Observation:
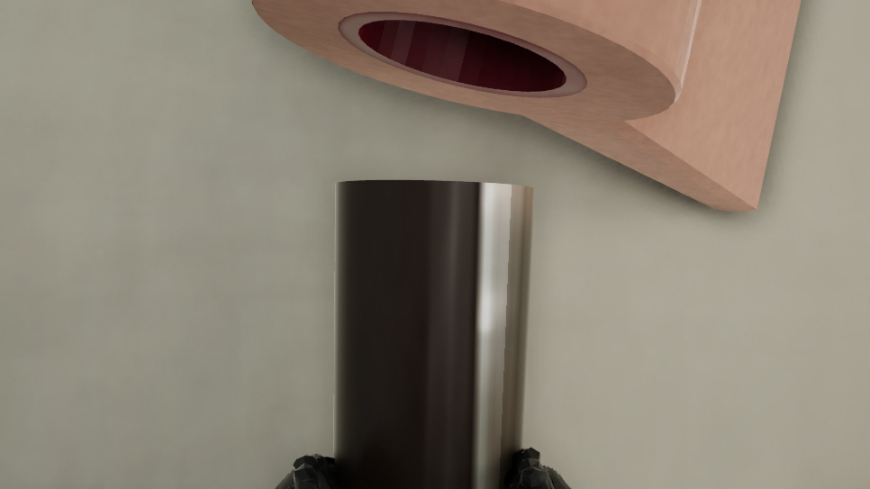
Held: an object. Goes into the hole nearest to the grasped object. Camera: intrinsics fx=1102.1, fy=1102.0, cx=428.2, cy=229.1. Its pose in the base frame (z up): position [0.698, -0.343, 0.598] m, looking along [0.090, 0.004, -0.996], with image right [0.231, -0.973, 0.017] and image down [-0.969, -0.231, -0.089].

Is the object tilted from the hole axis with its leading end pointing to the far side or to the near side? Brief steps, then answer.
If it were straight, the object would be seen about 83° from end-on
It's seen about 87° from end-on
Its back end leans 87 - 83 = 4° to the far side, so its leading end points to the near side
Final answer: near side
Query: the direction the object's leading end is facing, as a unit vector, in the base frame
[0.98, 0.21, 0.07]
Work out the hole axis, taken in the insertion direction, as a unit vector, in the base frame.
[1.00, 0.00, 0.00]
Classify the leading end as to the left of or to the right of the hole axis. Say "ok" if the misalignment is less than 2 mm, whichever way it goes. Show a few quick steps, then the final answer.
Leading end at (435, 186), hole at (461, 58)
Gap along the axis ≈ 11.6 mm
Pushed straight in, it lands at (465, 60)
Its miss has a component of 3.7 px right
Scale that way ≈ 11.27 px/mm
Offset = 3.7 / 11.27 = 0.3 mm
Final answer: ok
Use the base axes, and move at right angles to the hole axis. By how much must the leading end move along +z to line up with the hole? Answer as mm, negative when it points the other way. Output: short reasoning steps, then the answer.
Move right ≈ -0.3 mm, along [0.00, -1.00, -0.01]
Move to the far side ≈ -0.4 mm, along [0.00, 0.01, -1.00]
z: -0.3 × -0.01 + -0.4 × -1.0 = 0.4 mm
Final answer: 0.4
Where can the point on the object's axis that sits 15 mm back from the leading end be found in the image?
(430, 357)
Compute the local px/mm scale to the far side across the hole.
2.8
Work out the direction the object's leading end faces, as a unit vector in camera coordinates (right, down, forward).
[0.03, -1.00, 0.02]
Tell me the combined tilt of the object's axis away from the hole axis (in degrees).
13
